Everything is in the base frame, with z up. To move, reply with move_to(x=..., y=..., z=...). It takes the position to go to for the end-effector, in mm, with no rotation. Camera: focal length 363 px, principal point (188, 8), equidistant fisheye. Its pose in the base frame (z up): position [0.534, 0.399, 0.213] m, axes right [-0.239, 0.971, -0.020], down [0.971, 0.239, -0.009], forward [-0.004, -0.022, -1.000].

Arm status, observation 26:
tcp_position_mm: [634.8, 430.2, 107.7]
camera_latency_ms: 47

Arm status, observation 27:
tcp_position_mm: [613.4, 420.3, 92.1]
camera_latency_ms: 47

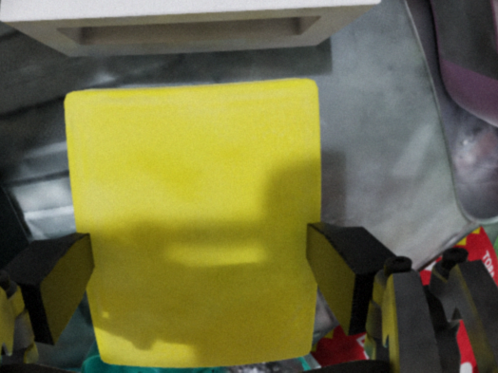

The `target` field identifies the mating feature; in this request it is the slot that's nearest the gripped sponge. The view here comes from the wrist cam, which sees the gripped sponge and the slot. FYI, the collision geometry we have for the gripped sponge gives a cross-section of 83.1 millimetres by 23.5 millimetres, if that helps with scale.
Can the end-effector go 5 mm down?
move_to(x=613.4, y=420.3, z=87.1)
